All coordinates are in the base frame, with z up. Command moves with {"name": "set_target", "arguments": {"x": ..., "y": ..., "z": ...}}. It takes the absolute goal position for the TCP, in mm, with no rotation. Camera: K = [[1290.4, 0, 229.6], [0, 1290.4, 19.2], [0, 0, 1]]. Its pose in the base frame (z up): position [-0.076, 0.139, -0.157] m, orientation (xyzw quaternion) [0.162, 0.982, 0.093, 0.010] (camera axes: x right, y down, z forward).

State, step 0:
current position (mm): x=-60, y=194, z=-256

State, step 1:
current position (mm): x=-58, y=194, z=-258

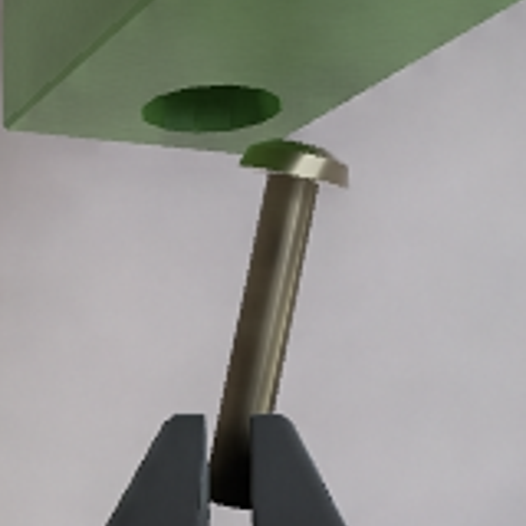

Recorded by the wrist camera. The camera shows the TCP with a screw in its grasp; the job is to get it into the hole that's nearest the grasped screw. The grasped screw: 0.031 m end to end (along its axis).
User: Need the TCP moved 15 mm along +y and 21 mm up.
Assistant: {"name": "set_target", "arguments": {"x": -58, "y": 209, "z": -237}}
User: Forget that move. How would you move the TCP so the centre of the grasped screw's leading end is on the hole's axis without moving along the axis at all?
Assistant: {"name": "set_target", "arguments": {"x": -50, "y": 193, "z": -260}}
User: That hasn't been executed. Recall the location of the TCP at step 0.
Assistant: x=-60, y=194, z=-256
